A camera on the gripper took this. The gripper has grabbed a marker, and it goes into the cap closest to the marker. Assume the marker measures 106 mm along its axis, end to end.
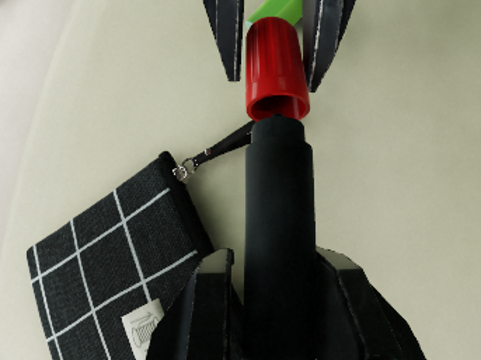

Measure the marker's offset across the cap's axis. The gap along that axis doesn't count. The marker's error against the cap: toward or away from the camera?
Toward
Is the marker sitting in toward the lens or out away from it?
in
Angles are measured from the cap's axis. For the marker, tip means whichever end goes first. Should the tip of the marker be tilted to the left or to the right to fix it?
The tip should be tilted to the left.
